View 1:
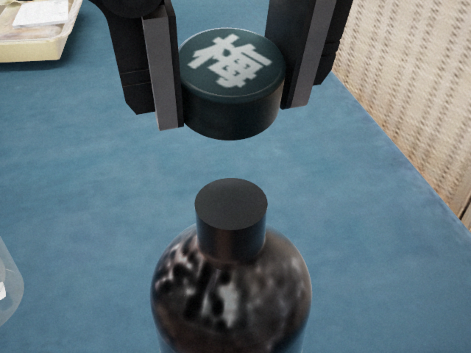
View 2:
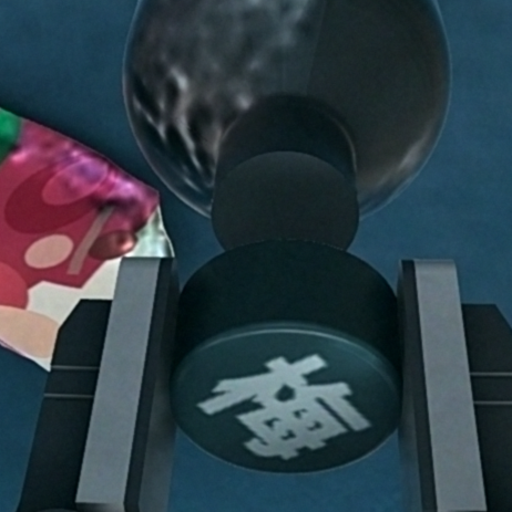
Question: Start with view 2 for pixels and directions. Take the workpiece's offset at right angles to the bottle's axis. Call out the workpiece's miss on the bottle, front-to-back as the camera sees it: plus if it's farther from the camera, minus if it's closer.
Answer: -6.0 mm
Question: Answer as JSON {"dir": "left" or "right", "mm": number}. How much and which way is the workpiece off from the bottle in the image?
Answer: {"dir": "right", "mm": 0.6}
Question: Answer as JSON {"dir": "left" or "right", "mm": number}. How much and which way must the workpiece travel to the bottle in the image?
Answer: {"dir": "left", "mm": 0.6}
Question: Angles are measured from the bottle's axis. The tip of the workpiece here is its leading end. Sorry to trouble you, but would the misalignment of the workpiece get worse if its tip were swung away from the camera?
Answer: No
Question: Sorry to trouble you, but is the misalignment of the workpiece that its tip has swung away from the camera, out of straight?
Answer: No
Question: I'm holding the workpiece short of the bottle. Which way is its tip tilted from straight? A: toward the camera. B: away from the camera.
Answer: A
